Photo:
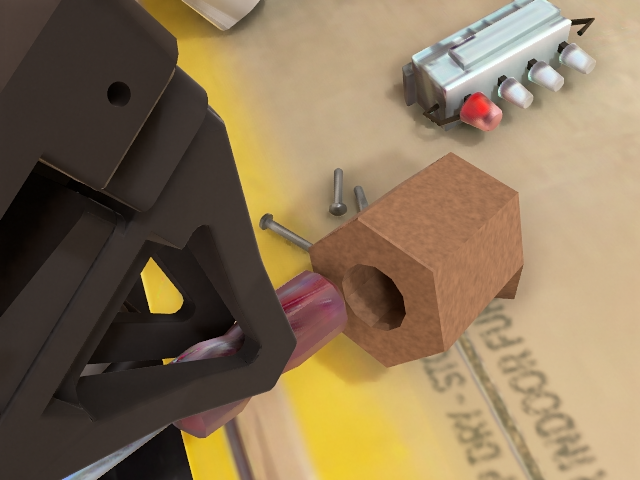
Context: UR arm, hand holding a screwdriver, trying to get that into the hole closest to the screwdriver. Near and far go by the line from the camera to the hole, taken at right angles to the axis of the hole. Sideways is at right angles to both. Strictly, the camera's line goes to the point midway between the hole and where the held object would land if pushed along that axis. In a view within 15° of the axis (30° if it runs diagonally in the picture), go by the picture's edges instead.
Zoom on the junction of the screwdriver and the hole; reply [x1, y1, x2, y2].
[250, 180, 480, 410]
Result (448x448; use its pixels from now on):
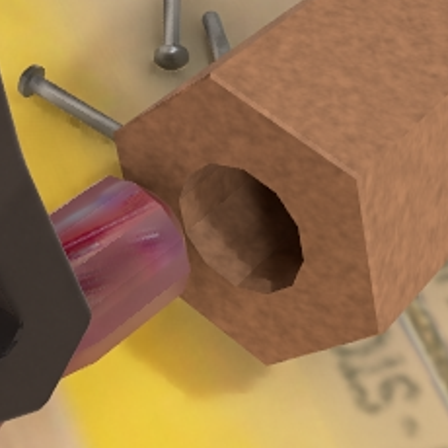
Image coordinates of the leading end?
(155, 224)
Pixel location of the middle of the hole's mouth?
(239, 229)
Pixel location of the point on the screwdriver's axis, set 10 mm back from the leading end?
(108, 258)
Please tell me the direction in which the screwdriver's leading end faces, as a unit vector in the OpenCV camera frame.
[0.69, -0.45, 0.56]
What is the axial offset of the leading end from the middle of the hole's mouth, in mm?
2.8 mm
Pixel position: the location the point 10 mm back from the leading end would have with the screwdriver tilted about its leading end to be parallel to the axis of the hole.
(113, 258)
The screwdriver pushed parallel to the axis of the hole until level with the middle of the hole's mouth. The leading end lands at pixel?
(167, 215)
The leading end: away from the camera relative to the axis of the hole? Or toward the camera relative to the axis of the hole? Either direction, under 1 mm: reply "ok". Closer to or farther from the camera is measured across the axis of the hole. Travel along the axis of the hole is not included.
away
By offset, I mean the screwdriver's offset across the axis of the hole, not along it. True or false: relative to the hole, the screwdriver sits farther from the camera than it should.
True
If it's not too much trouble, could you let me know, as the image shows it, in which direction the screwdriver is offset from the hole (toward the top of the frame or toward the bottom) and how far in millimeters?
Toward the top of the frame, 8.5 mm
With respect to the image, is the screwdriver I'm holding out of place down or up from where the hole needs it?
up
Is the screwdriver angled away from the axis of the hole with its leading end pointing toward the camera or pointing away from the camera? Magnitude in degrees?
toward, 6 deg
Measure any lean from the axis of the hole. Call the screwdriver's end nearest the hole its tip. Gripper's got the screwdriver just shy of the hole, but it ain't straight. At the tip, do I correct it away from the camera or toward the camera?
Away
